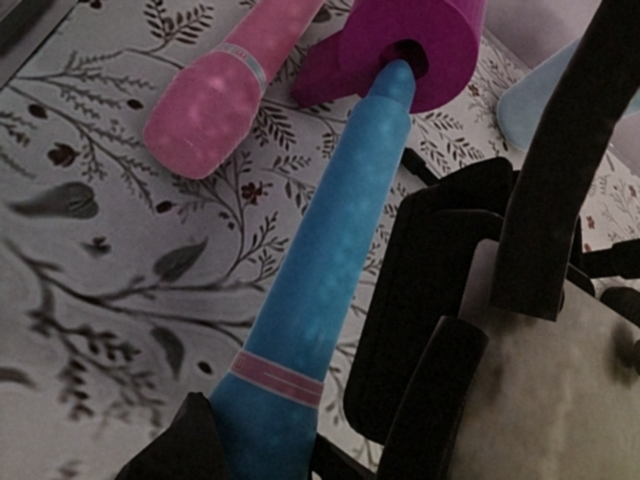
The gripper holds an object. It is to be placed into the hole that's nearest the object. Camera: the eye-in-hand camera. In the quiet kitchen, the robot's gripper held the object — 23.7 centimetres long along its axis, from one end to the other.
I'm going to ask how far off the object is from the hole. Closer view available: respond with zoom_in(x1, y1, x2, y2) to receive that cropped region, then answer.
zoom_in(300, 20, 490, 210)
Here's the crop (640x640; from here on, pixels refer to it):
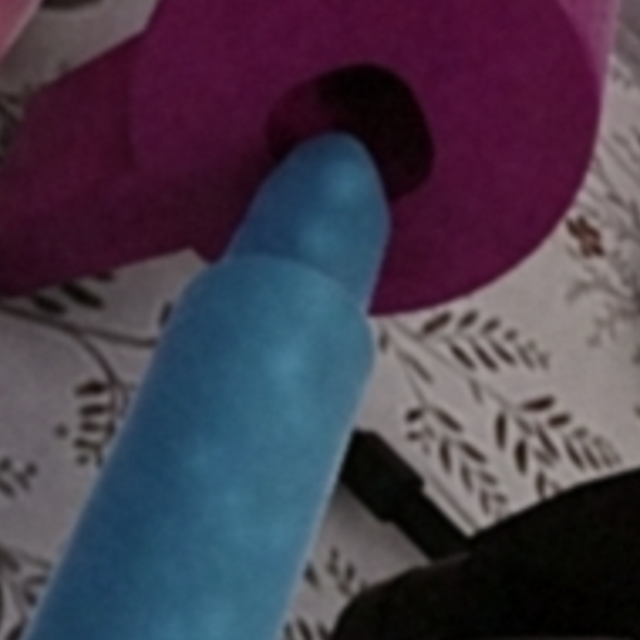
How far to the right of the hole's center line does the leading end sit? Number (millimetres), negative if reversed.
-0.2
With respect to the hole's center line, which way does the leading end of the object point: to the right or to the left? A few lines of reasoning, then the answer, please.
Leading end at [338, 177]
50 mm back along its center line: [245, 406]
If it were straight, that would be at [272, 407]
The difference has a component of 25.8 px to the left
At about 6.66 px/mm, that's 25.8 / 6.66 = 3.9 mm
Its tail end leans asin(3.9 / 50) = 4° that way, so its leading end points to the right
=> Right
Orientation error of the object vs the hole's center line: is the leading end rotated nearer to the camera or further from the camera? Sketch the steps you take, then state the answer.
If it were straight, the object would be seen about 40° from end-on
It's seen about 41° from end-on
Its tail end leans 41 - 40 = 1° further from the camera, so its leading end points nearer to the camera
=> Nearer
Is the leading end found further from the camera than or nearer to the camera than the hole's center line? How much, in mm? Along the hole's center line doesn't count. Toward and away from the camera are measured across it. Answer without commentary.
Further, 2.9 mm
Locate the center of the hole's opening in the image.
[348, 144]
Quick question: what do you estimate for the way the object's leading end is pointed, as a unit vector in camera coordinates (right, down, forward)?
[0.36, -0.86, 0.35]
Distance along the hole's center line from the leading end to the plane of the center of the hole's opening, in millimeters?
4.5 mm
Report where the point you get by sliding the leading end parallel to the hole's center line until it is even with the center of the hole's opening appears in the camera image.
[343, 158]
